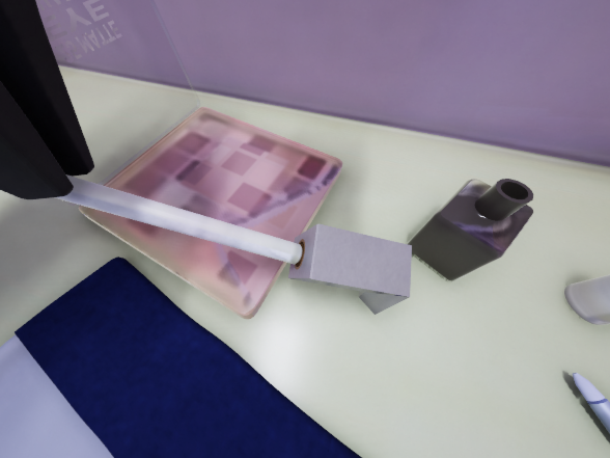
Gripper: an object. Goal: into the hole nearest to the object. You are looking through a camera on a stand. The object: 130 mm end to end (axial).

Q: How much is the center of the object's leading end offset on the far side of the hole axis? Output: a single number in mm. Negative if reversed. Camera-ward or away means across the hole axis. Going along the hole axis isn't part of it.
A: -2

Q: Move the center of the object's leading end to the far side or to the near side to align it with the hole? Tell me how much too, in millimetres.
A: 2 mm to the far side

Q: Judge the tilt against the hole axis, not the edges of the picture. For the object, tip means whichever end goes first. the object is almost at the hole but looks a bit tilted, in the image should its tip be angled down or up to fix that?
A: its tip should be angled up.

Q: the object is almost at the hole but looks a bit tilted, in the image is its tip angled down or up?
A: its tip is angled down.

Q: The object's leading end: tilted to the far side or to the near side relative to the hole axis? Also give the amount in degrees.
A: 1° to the far side
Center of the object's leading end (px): [299, 255]
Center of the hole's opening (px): [299, 254]
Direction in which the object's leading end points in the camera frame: [0.94, 0.28, 0.20]
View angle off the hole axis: 74°
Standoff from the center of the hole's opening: 0 mm
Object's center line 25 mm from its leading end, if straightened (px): [228, 240]
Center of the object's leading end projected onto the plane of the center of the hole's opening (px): [300, 255]
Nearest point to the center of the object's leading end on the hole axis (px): [298, 253]
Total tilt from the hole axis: 5°
